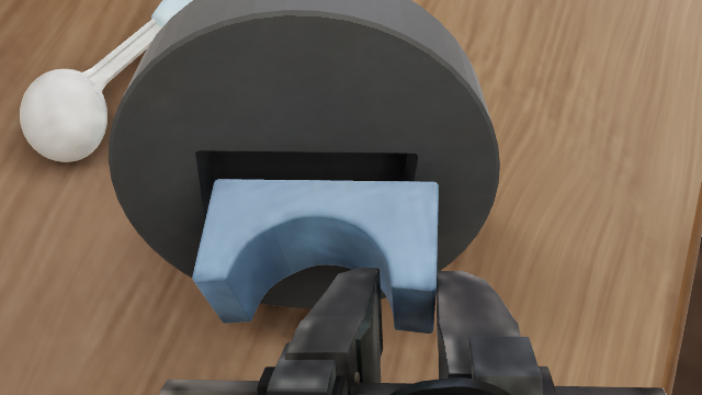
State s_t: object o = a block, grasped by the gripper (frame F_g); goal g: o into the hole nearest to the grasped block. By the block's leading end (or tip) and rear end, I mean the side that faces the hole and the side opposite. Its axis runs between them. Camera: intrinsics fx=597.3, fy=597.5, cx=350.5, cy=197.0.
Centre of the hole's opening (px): [306, 192]
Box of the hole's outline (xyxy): [191, 150, 418, 230]
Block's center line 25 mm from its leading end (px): [317, 286]
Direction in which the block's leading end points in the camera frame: [0.11, -0.83, 0.55]
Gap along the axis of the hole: 9 mm
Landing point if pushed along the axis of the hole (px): [329, 187]

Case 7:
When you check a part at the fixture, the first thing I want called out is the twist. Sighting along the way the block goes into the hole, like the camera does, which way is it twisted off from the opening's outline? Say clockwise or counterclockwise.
counterclockwise

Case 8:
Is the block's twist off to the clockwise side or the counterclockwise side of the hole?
counterclockwise

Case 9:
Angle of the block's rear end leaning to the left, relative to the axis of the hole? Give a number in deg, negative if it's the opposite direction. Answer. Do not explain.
6

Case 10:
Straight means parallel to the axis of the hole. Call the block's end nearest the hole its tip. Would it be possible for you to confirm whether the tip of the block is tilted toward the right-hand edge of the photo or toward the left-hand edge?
It is tilted toward the right-hand edge.

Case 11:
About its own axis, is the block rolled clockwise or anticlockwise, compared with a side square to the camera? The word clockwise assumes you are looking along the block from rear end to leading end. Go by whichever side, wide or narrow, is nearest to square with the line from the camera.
Anticlockwise

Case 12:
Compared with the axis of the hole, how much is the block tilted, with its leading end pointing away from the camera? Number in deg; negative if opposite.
-15

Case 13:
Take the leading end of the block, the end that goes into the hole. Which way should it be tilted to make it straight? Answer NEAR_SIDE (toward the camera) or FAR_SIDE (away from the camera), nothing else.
FAR_SIDE
